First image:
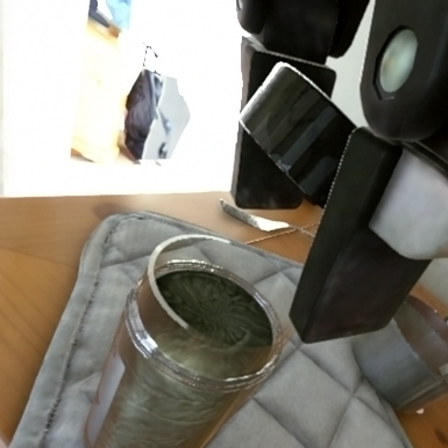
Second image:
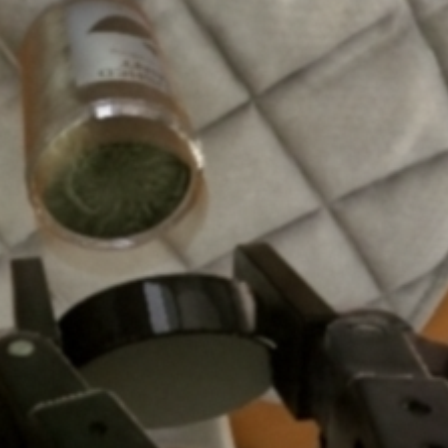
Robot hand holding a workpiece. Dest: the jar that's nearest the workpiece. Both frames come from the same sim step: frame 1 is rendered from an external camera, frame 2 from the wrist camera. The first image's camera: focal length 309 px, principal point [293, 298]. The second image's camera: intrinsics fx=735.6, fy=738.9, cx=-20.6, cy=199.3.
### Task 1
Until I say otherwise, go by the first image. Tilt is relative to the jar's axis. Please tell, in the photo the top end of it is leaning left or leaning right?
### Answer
right
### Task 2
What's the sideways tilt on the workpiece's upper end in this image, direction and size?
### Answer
Right, 10°
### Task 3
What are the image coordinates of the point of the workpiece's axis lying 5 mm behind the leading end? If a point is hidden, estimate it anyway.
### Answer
[332, 176]
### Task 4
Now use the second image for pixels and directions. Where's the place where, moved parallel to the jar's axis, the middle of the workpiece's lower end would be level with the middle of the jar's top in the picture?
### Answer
[135, 242]
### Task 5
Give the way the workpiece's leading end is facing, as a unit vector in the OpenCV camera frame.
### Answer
[-0.05, -0.77, 0.63]
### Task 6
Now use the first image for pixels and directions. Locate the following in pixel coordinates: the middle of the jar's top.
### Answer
[232, 286]
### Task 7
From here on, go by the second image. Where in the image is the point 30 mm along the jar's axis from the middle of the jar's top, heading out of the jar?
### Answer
[139, 303]
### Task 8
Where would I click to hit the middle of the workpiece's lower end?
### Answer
[155, 332]
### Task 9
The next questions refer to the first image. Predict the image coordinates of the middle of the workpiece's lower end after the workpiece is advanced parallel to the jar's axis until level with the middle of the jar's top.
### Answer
[259, 280]
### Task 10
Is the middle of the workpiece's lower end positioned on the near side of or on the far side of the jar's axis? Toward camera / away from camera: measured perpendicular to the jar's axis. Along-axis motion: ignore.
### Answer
Far side
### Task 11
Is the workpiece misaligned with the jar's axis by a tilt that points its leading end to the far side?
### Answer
No
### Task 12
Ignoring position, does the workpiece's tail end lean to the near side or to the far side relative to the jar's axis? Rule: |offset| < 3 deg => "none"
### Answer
Far side
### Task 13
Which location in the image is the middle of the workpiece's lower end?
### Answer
[317, 193]
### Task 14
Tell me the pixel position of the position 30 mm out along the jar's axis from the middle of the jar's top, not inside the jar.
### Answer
[292, 185]
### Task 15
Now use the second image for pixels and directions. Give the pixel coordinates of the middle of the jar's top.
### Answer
[120, 211]
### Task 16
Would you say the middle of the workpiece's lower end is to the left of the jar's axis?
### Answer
No
